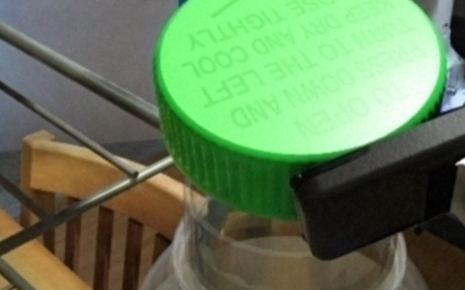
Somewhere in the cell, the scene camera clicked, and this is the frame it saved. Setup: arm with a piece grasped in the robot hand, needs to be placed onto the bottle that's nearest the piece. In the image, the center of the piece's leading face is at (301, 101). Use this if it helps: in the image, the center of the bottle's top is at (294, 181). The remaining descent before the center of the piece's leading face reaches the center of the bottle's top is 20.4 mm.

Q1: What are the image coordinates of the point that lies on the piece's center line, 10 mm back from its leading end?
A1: (301, 68)

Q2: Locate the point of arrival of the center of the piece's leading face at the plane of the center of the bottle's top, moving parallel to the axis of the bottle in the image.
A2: (296, 180)

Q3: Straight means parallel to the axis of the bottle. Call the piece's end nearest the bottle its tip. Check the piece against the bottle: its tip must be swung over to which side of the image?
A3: Left

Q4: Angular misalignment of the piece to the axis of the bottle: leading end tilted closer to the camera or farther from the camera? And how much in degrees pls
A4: 20 degrees farther

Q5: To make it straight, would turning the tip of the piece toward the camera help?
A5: Yes

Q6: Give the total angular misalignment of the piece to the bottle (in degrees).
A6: 20
